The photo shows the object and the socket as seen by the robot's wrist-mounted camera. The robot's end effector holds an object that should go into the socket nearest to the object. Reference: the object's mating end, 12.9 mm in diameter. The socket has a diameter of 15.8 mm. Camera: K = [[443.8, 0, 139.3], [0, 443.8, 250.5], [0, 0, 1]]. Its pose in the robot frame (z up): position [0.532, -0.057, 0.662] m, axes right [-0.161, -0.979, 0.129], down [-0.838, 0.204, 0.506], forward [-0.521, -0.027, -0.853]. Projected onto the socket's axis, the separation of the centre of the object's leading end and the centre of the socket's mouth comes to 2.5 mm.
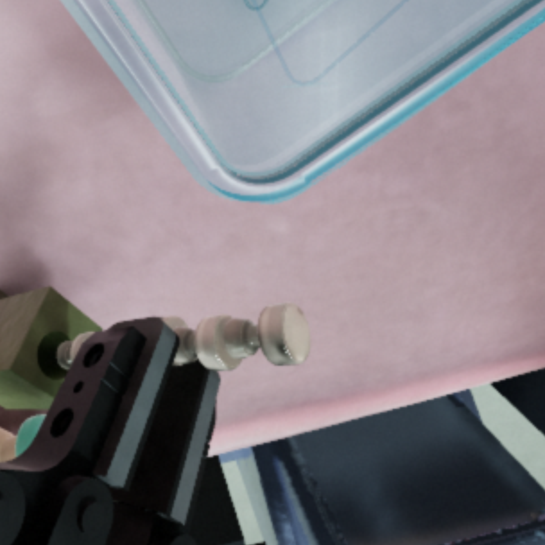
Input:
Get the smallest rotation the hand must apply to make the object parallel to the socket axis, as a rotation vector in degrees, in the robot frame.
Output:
[3, 0, -2]

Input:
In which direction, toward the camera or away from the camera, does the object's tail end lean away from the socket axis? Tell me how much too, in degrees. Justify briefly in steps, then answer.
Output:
If it were straight, the object would be seen about 39° from end-on
It's seen about 35° from end-on
Its tail end leans 39 - 35 = 4° toward the camera, so its leading end points away from the camera
Answer: Toward, 4°
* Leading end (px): (66, 355)
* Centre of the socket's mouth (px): (57, 355)
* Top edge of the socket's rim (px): (55, 331)
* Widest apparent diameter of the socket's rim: 49 px
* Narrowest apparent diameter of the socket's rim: 38 px
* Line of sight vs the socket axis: 38°
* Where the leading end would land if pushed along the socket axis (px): (61, 356)
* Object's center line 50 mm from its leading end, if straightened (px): (188, 342)
